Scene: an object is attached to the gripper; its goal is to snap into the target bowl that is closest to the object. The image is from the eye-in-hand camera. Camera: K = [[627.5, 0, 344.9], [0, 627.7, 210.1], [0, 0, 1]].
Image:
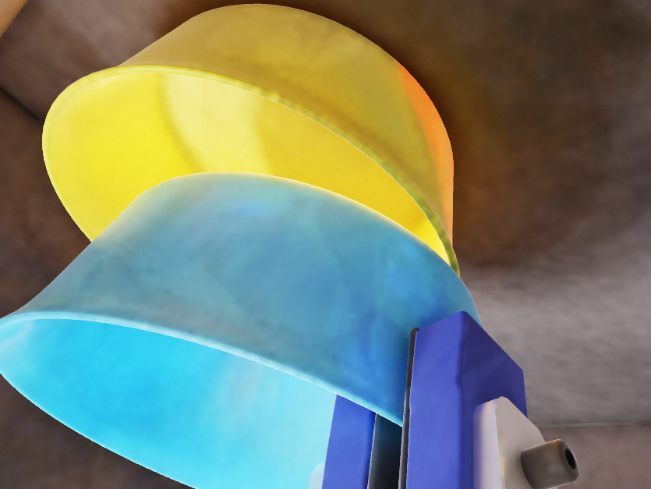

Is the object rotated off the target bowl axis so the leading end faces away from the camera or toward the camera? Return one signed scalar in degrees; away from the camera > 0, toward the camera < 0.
-1
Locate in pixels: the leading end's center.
[300, 287]
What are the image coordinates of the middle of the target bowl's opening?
[244, 245]
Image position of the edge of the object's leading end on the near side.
[355, 195]
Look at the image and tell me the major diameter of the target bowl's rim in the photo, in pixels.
434
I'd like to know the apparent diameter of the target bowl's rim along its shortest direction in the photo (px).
231
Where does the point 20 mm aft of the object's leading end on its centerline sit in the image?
[275, 353]
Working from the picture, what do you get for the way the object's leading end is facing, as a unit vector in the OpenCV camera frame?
[0.27, -0.76, 0.59]
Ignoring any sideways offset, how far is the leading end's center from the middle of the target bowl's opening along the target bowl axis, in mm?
5 mm
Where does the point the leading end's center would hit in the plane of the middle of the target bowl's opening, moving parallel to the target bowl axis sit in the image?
[306, 273]
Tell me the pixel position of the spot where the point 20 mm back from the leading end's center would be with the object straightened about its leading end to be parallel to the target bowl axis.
[273, 351]
